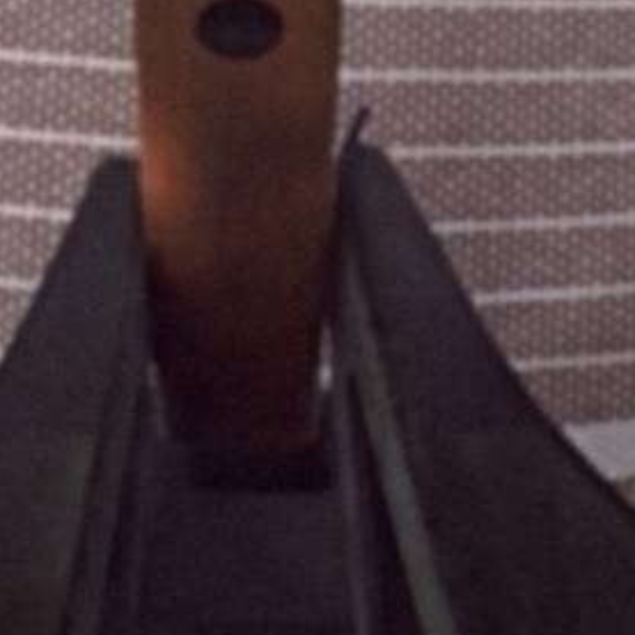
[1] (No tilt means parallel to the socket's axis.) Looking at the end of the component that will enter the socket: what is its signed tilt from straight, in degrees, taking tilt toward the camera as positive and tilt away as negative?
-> -13°
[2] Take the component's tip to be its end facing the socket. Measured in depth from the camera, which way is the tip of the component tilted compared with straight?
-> Away from the camera
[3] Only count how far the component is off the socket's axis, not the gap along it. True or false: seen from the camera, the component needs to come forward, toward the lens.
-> False
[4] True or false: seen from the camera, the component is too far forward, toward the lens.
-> True
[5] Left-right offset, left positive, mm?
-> 2.2 mm
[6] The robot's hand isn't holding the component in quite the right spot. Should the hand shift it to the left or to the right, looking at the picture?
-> It should shift it to the right.
